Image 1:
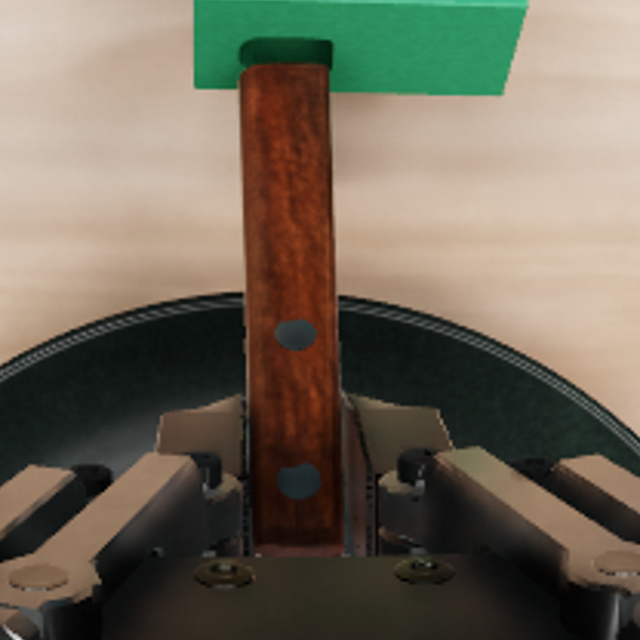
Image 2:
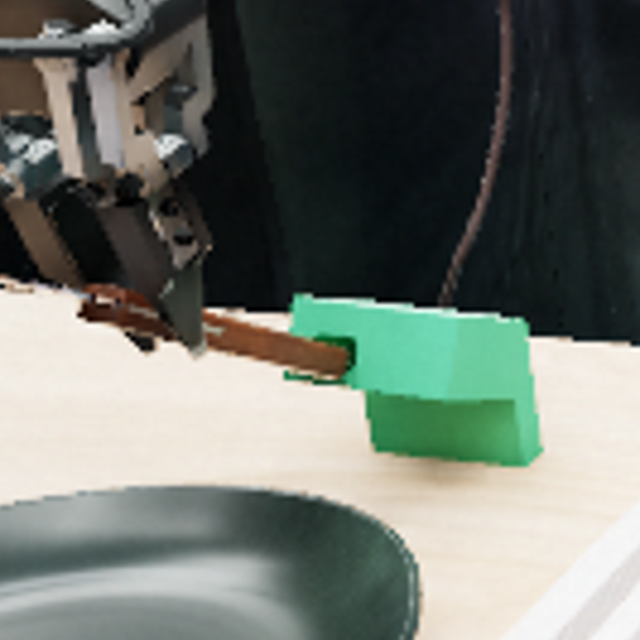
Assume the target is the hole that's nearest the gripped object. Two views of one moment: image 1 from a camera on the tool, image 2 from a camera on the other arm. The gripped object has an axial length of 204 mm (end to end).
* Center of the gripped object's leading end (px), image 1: [283, 79]
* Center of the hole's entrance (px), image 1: [285, 56]
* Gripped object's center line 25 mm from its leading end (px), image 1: [286, 180]
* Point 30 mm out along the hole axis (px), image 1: [286, 194]
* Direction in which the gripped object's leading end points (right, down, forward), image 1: [-0.03, -0.70, 0.72]
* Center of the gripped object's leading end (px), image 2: [324, 362]
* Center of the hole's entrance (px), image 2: [332, 352]
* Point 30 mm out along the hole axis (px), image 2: [269, 350]
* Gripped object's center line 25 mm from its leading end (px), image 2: [275, 349]
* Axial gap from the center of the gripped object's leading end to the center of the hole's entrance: 2.7 mm
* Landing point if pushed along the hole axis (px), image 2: [330, 362]
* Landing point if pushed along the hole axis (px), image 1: [283, 67]
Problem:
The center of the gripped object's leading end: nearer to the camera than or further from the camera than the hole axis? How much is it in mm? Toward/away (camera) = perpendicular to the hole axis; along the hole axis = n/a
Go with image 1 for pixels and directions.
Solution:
3.4 mm further
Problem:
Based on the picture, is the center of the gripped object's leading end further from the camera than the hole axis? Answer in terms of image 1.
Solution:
Yes
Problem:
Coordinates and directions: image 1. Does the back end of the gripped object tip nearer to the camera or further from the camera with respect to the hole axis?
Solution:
Nearer
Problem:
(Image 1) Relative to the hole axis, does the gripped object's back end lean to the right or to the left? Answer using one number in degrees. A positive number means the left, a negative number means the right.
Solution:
-1
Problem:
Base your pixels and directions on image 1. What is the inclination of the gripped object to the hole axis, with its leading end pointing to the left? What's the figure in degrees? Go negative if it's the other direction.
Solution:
1
